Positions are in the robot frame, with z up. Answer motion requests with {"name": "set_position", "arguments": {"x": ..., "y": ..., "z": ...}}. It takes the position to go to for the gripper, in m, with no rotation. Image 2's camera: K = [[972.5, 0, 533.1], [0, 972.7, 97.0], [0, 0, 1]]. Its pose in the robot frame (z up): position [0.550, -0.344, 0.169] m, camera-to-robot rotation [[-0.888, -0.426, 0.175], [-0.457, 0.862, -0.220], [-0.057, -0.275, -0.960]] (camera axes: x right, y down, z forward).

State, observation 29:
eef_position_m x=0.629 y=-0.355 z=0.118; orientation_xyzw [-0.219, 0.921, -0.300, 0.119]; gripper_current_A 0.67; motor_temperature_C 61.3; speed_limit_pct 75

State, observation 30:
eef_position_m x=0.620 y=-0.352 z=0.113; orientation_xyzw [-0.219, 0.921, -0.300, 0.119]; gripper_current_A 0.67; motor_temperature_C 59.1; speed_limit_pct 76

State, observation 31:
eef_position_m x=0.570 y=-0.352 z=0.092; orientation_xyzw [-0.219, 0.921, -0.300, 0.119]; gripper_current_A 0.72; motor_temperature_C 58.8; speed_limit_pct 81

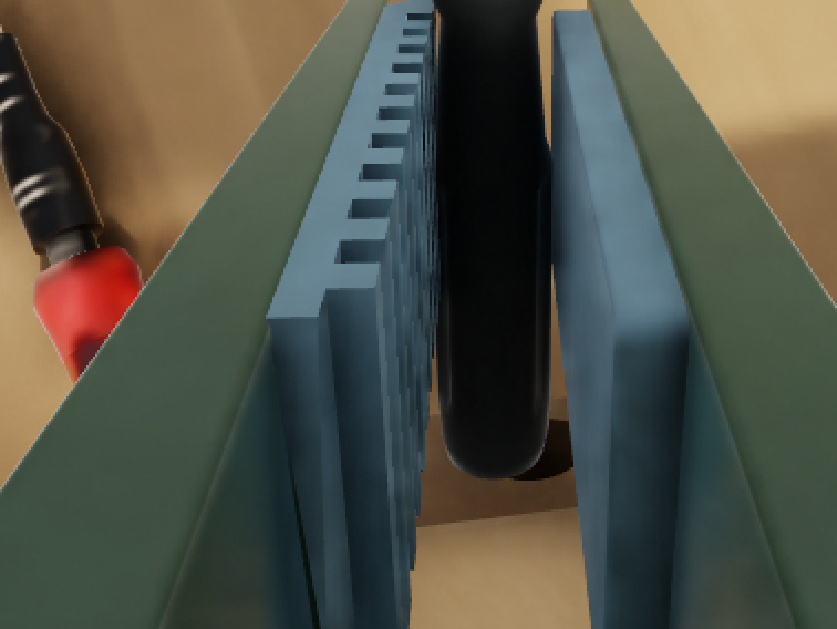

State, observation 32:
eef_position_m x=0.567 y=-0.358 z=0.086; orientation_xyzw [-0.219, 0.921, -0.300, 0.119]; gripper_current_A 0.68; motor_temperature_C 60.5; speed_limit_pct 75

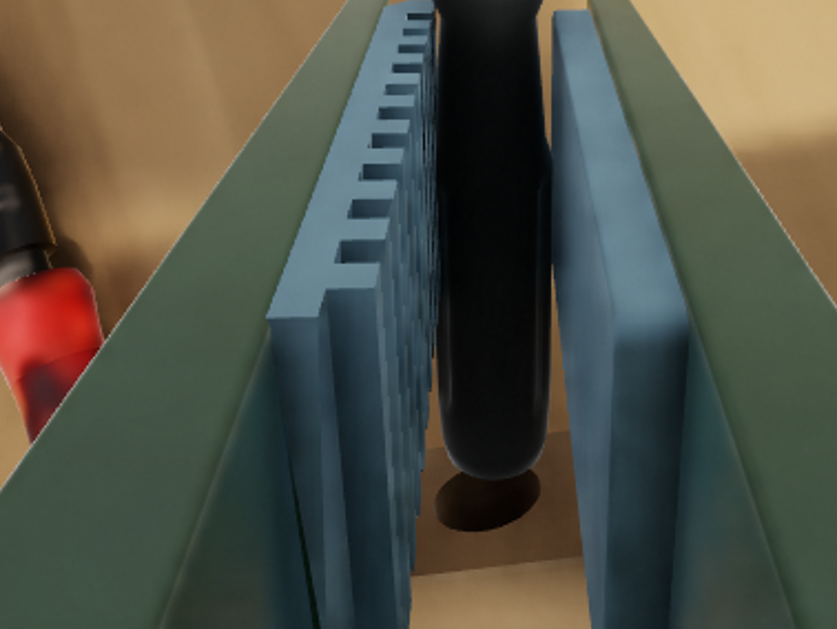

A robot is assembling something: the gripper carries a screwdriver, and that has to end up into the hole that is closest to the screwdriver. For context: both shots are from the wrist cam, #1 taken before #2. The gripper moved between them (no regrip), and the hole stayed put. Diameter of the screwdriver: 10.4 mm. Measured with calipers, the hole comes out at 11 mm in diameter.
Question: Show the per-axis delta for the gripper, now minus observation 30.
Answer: x=-0.053 y=-0.006 z=-0.027
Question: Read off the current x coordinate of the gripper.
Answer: 0.567
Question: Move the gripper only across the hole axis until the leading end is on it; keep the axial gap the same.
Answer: {"name": "set_position", "arguments": {"x": 0.570, "y": -0.358, "z": 0.082}}
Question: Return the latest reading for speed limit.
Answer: 75%
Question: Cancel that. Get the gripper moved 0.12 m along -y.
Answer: {"name": "set_position", "arguments": {"x": 0.567, "y": -0.478, "z": 0.086}}
